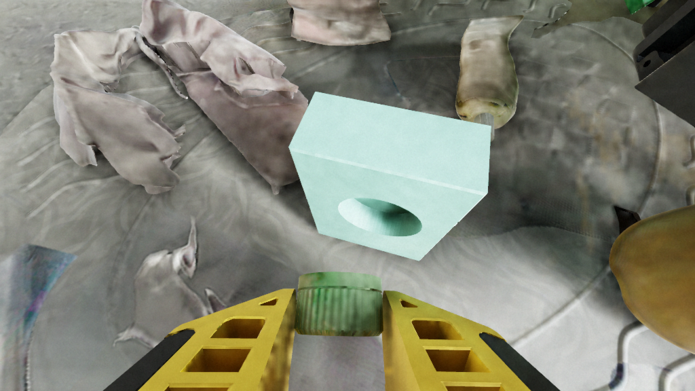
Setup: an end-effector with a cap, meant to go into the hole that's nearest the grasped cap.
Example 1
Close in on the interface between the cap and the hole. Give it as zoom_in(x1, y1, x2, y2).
zoom_in(300, 160, 520, 380)
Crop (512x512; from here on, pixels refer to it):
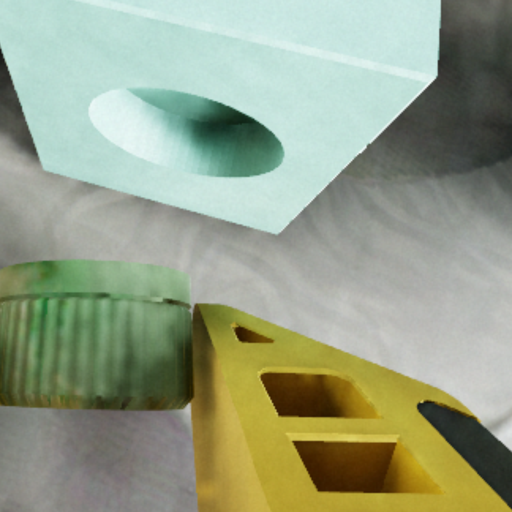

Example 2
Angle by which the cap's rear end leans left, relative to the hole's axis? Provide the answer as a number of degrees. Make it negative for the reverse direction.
-15

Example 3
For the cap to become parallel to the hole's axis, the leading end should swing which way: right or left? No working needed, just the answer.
Right

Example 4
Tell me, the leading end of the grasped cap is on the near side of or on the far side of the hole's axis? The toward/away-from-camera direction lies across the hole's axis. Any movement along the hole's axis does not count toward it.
Far side

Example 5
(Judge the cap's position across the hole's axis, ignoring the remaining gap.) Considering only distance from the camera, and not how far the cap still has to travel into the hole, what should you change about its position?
Move it closer to the camera
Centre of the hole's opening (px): (183,137)
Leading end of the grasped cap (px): (94,277)
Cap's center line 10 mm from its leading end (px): (91,350)
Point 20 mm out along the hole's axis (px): (150,266)
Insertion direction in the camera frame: [0.28, -0.86, 0.43]
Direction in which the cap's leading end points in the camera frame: [0.02, -0.89, 0.45]
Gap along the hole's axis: 22.5 mm
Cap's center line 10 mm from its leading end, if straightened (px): (74,347)
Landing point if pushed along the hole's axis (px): (133,142)
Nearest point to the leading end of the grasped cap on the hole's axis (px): (146,284)
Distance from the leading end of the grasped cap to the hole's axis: 10.7 mm
